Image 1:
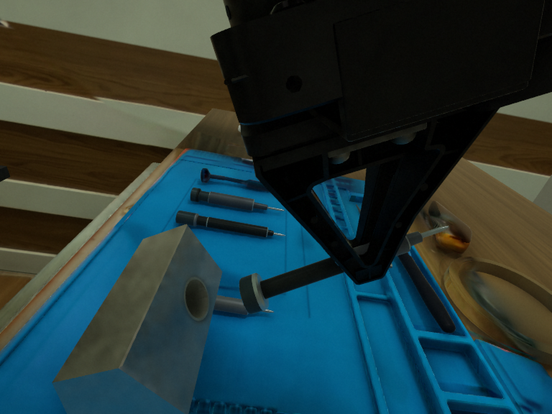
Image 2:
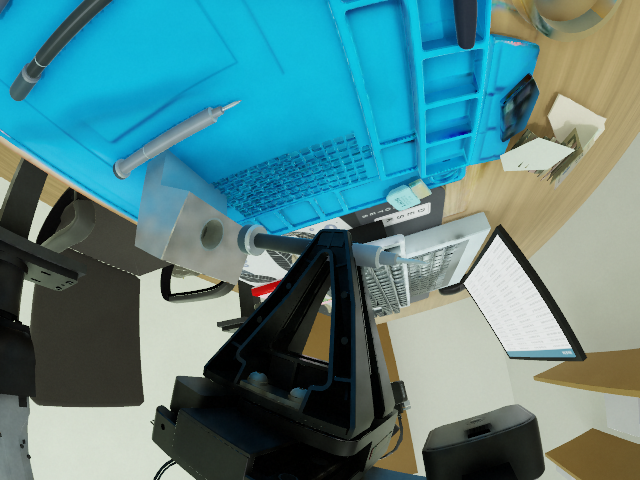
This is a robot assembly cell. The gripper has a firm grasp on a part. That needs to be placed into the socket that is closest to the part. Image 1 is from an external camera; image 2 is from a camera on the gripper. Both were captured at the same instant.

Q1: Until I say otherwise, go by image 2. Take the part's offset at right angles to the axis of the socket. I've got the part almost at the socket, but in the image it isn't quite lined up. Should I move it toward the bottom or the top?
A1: bottom

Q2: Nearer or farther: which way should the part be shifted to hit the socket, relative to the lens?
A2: Nearer

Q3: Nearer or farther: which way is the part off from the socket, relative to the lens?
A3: Farther

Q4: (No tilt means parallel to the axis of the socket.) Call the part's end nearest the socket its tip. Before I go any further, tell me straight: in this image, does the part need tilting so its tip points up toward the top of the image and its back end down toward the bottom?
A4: Yes

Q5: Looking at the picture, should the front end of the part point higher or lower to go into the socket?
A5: higher

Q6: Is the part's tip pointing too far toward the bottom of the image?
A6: Yes

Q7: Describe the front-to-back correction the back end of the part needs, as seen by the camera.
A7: Leaning away from the camera

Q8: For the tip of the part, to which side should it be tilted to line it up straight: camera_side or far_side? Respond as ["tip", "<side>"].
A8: ["tip", "camera_side"]

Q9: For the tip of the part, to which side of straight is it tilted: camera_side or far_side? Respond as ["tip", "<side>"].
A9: ["tip", "far_side"]
